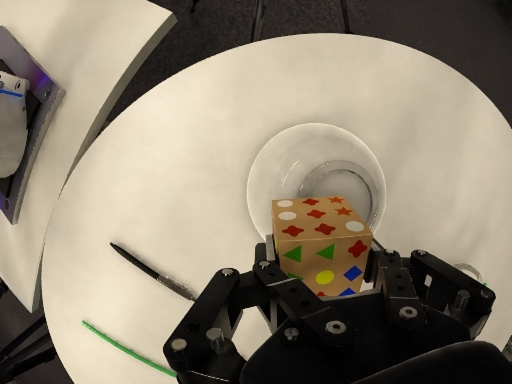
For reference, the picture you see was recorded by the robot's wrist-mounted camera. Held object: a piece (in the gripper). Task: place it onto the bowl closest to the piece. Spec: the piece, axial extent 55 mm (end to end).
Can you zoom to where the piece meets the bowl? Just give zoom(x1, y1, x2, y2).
zoom(150, 80, 390, 320)
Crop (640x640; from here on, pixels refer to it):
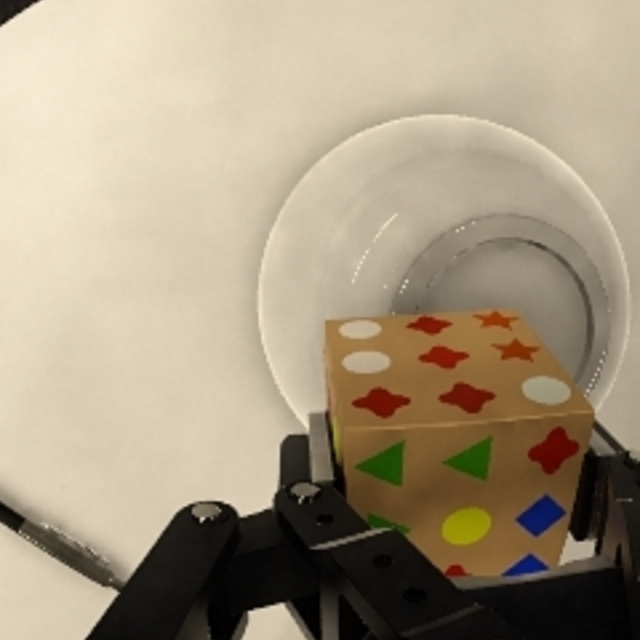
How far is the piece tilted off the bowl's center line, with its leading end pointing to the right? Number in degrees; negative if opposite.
+1
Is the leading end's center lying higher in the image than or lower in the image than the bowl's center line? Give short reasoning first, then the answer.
Leading end at [418, 398], bowl at [504, 335]
Gap along the axis ≈ 10.4 mm
Pushed straight on, it lands at [411, 388]
Its miss has a component of 50.8 px toward the bottom of the picture
Scale that way ≈ 3.22 px/mm
Offset = 50.8 / 3.22 = 15.8 mm
=> lower
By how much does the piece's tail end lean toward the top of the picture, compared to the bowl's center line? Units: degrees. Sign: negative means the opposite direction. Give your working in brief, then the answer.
Leading end at [418, 398]
50 mm back along its center line: [459, 512]
If it were straight, that would be at [468, 462]
The difference has a component of 52.5 px toward the bottom of the picture
At about 4.16 px/mm, that's 52.5 / 4.16 = 12.6 mm
Its tail end leans asin(12.6 / 50) = 15° that way, so its leading end points toward the top of the picture
=> -15
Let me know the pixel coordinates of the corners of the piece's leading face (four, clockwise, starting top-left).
[322, 318], [515, 306], [497, 464], [328, 478]
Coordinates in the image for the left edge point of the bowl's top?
[410, 337]
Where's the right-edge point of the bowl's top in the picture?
[588, 334]
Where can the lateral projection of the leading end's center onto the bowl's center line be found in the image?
[516, 342]
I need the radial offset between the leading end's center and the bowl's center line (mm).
32.8
